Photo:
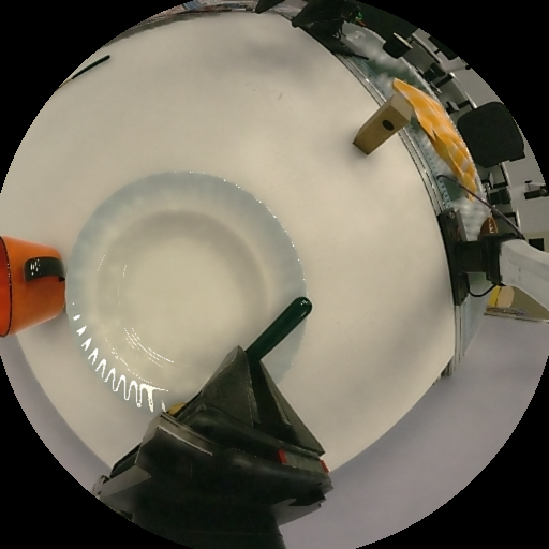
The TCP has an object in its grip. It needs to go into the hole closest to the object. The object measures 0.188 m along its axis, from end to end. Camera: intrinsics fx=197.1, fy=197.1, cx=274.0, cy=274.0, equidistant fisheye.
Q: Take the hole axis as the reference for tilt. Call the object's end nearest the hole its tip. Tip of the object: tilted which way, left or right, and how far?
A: 15° to the right
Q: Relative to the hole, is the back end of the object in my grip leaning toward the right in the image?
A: No
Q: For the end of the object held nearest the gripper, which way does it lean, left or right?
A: left
